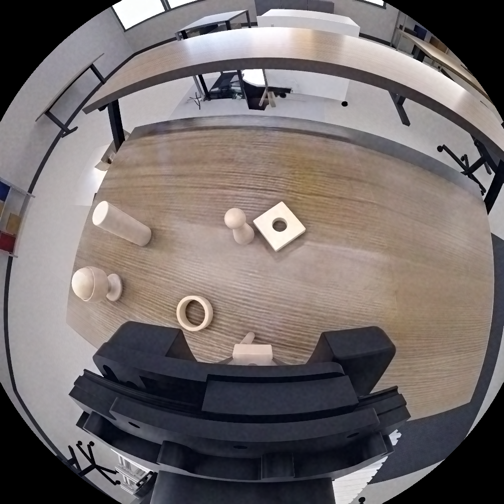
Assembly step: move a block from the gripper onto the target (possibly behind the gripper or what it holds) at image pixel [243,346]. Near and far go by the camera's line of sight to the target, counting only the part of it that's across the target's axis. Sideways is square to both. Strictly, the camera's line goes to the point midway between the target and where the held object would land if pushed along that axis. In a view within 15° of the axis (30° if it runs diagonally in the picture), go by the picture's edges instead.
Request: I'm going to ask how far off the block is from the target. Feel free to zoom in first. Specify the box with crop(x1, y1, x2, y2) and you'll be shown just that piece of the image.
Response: crop(210, 310, 310, 410)
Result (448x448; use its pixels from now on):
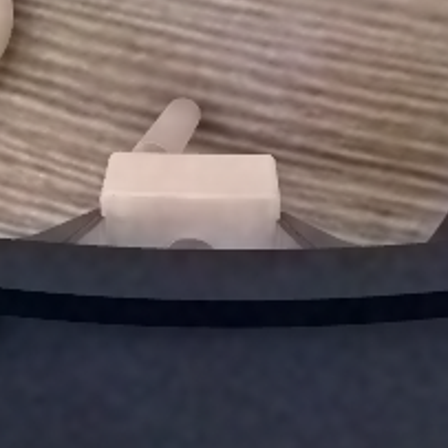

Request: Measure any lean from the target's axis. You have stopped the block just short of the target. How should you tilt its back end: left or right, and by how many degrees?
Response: Left, 11.1°

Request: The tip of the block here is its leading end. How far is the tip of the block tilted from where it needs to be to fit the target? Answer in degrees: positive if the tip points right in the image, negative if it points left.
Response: -11.1°

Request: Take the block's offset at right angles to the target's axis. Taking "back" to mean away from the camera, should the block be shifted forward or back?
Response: forward

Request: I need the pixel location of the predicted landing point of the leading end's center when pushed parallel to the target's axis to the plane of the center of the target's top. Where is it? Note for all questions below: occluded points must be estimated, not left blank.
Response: (195, 207)

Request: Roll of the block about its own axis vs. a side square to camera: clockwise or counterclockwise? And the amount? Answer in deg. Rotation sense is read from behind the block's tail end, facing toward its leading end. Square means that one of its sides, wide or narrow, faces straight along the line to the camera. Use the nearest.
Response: 1.6° counterclockwise

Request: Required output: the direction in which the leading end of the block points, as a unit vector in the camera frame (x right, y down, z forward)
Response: [0.03, -0.02, 1.00]

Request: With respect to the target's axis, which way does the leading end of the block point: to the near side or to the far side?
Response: Near side

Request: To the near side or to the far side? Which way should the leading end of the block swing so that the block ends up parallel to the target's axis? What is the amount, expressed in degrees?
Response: 10.2° to the far side

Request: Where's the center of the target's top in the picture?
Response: (150, 163)

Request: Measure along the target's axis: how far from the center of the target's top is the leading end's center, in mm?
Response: 6.9 mm

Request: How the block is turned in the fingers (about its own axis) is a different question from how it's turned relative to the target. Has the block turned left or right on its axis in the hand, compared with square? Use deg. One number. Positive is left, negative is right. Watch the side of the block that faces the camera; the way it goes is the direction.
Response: 0.5

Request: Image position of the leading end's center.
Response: (191, 217)

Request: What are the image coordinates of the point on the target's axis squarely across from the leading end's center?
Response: (144, 172)

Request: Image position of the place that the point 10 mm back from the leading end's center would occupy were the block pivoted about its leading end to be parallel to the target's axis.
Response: (184, 235)

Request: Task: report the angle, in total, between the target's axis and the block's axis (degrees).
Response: 15.0
